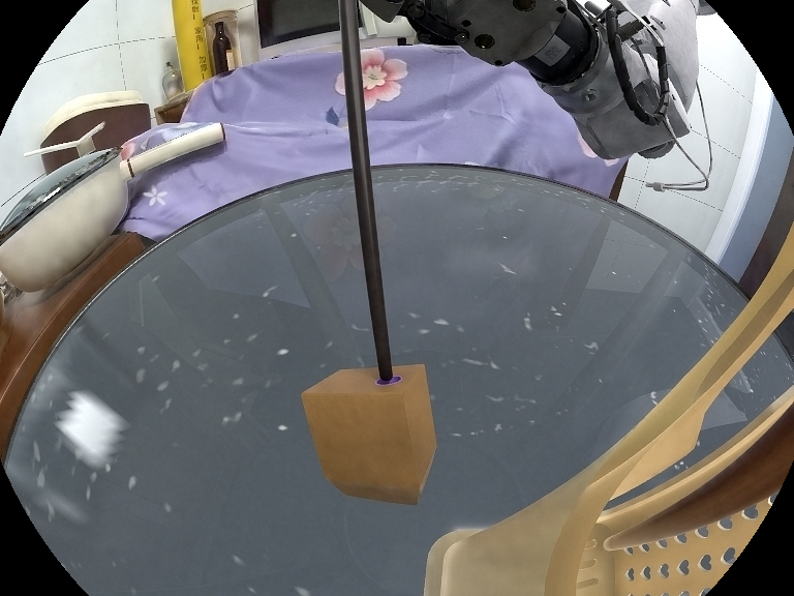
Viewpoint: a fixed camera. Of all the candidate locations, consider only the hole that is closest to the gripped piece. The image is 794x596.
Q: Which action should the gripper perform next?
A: Swing the gripped piece's back end 3° left, pivoting on its leading end. Then push it straight in.
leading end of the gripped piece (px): [386, 379]
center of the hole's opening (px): [388, 380]
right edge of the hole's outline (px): [401, 378]
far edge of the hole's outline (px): [388, 376]
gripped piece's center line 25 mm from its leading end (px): [375, 288]
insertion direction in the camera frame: [0.17, 0.99, 0.03]
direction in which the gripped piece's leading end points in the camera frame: [0.12, 0.99, 0.02]

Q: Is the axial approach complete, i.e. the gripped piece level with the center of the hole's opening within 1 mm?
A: yes
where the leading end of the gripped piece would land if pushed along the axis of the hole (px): [386, 380]
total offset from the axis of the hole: 0.8 mm
